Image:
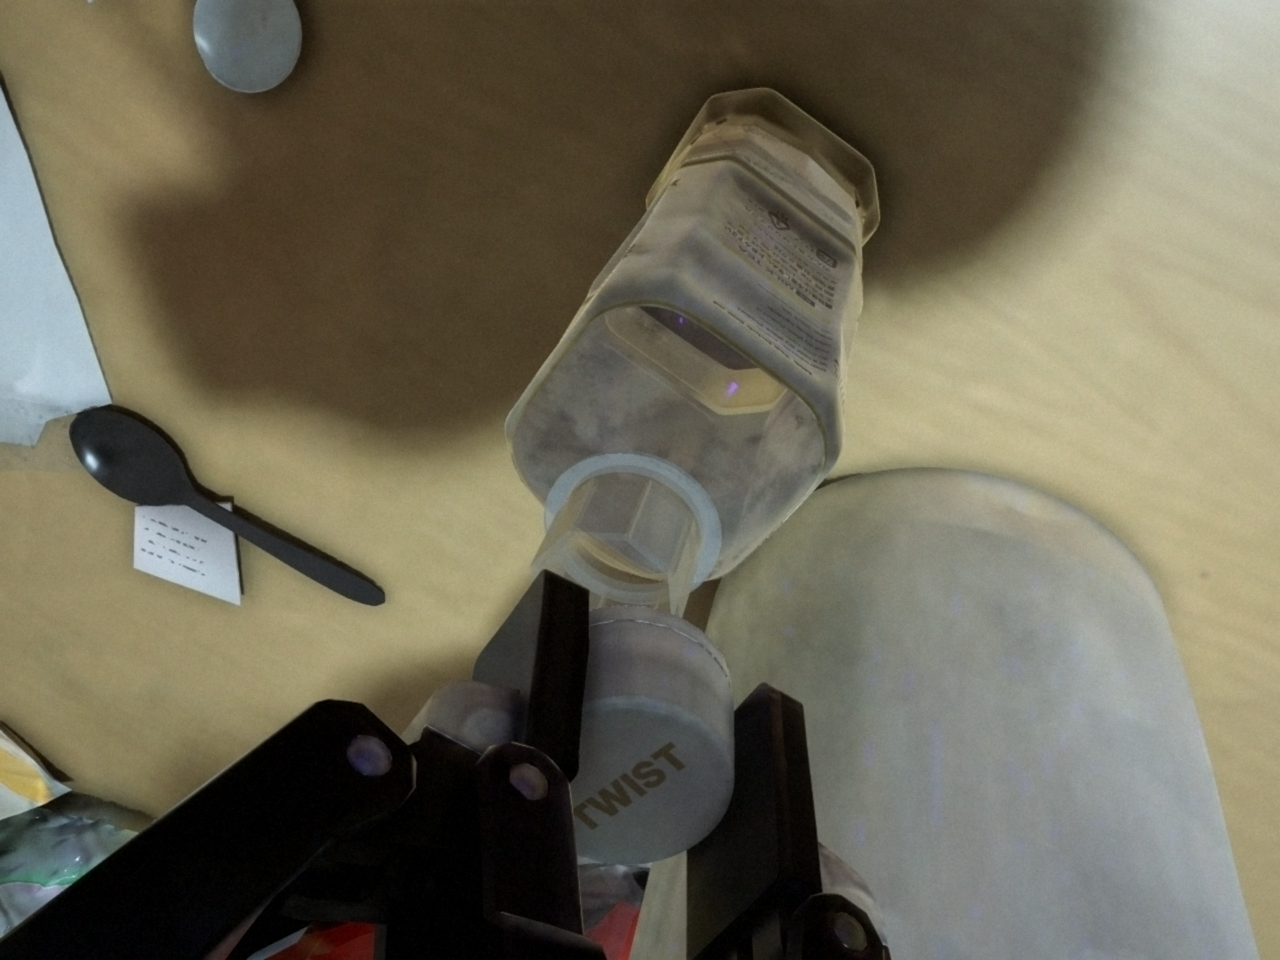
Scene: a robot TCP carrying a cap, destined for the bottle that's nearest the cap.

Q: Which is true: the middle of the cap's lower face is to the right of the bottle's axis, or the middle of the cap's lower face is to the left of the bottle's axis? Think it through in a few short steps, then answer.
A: Leading end at (625, 693), bottle at (604, 595)
Gap along the axis ≈ 22.6 mm
Pushed straight on, it lands at (655, 606)
Its miss has a component of 51.2 px to the right
Scale that way ≈ 5.99 px/mm
Offset = 51.2 / 5.99 = 8.5 mm
So: right
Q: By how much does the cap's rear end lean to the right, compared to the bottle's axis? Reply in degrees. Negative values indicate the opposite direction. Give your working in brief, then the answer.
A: Leading end at (625, 693)
20 mm back along its center line: (627, 782)
If it were straight, that would be at (594, 786)
The difference has a component of 29.3 px to the right
At about 7.26 px/mm, that's 29.3 / 7.26 = 4.0 mm
Its rear end leans asin(4.0 / 20) = 12° that way, so its leading end points to the left
So: 12
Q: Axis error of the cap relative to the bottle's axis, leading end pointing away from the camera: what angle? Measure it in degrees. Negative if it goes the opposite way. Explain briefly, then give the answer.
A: Leading end at (625, 693)
20 mm back along its center line: (627, 782)
If it were straight, that would be at (594, 786)
The difference has a component of 12.4 px nearer to the camera
At about 5.19 px/mm, that's 12.4 / 5.19 = 2.4 mm
Its rear end leans asin(2.4 / 20) = 7° that way, so its leading end points further from the camera
So: 7
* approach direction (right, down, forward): [0.21, -0.50, 0.84]
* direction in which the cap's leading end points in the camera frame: [-0.02, -0.46, 0.89]
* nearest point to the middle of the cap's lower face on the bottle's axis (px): (570, 680)
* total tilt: 14 degrees
